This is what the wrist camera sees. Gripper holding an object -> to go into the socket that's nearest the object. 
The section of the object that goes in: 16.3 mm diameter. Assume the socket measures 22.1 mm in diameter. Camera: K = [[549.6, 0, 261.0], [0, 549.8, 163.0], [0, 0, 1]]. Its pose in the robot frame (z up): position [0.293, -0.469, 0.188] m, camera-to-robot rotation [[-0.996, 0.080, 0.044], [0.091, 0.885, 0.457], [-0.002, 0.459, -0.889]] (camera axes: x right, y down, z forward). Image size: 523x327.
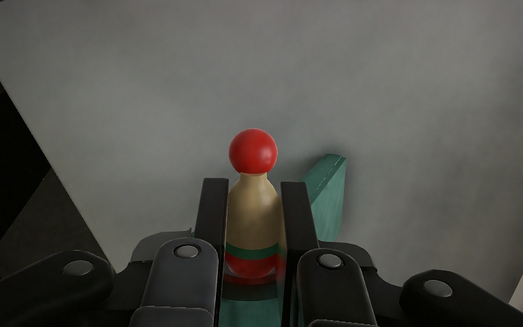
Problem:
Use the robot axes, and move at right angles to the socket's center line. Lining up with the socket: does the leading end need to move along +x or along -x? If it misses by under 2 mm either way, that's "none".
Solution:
none
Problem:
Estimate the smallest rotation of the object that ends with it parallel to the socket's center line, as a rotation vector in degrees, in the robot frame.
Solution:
[0, 0, 1]
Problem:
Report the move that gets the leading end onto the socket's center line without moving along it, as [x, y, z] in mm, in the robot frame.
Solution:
[0.4, 0.0, -6.1]
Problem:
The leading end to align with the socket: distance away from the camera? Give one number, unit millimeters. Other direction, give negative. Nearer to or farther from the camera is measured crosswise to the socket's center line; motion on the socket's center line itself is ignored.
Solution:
6.1
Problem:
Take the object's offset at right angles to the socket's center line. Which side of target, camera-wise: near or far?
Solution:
Near.
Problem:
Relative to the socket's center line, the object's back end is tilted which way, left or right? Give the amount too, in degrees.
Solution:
Right, 1°
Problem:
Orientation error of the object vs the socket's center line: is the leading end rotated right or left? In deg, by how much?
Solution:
Left, 1°
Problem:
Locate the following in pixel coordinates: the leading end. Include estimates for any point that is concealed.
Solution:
(251, 265)
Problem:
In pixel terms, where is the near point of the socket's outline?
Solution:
(250, 278)
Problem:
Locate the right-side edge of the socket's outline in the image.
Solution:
(290, 252)
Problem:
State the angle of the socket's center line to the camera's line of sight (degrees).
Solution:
53°
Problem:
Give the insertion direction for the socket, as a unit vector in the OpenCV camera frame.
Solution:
[0.00, 0.89, 0.46]
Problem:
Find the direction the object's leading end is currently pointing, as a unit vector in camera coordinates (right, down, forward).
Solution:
[-0.03, 0.89, 0.46]
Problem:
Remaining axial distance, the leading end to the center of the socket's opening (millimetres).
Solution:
0.3 mm
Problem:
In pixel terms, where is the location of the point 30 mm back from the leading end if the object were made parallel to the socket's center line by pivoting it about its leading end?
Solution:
(250, 166)
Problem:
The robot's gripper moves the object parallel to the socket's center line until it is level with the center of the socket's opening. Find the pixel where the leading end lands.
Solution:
(251, 266)
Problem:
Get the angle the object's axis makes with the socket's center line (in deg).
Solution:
1°
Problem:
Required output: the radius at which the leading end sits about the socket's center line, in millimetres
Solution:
6.1 mm
